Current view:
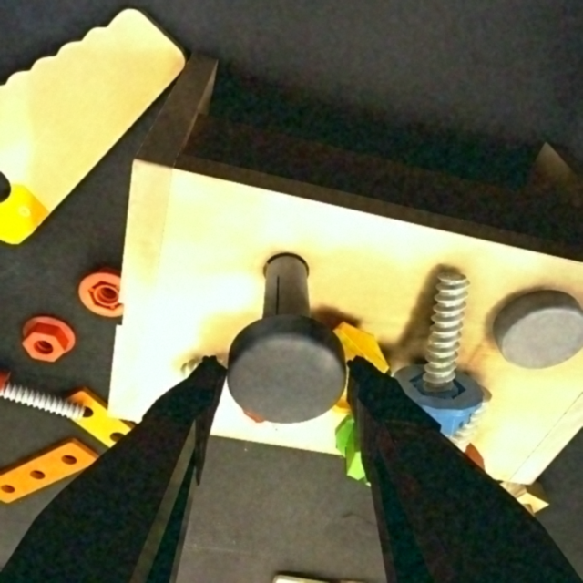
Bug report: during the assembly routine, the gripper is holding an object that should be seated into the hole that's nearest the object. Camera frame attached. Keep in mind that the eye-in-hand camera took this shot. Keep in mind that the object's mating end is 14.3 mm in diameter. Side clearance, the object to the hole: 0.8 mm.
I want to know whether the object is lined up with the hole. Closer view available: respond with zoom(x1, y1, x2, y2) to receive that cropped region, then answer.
zoom(150, 190, 370, 410)
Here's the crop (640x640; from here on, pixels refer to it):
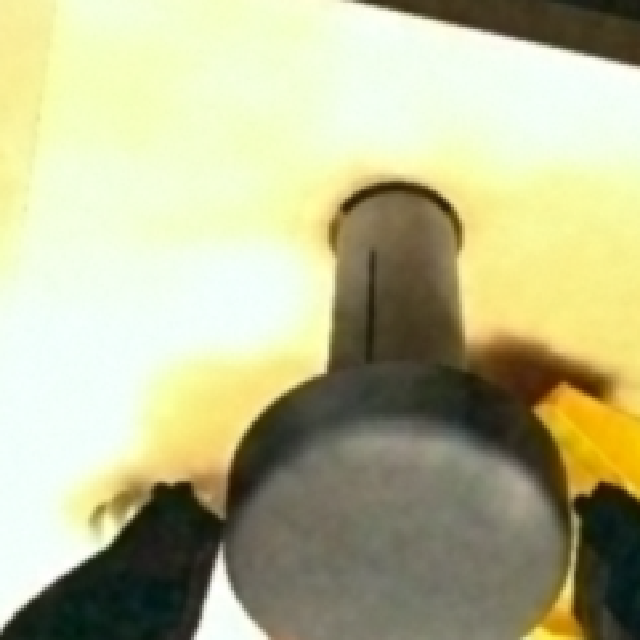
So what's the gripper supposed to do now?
Swing the object's tail end 3 degrees away from the camera, pivoting on its leading end. Move the object 1.9 mm away from the camera. Then guide it straight in.
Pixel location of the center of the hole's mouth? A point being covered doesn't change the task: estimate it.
[396, 237]
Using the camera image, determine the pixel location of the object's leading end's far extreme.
[397, 289]
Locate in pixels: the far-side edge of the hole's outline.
[396, 290]
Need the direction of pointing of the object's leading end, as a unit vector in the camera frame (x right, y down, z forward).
[-0.01, -0.57, 0.82]
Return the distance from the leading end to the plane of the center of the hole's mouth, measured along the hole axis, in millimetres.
3.4 mm
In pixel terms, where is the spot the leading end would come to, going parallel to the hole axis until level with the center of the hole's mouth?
[396, 224]
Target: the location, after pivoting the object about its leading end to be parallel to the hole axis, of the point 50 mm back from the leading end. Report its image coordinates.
[398, 548]
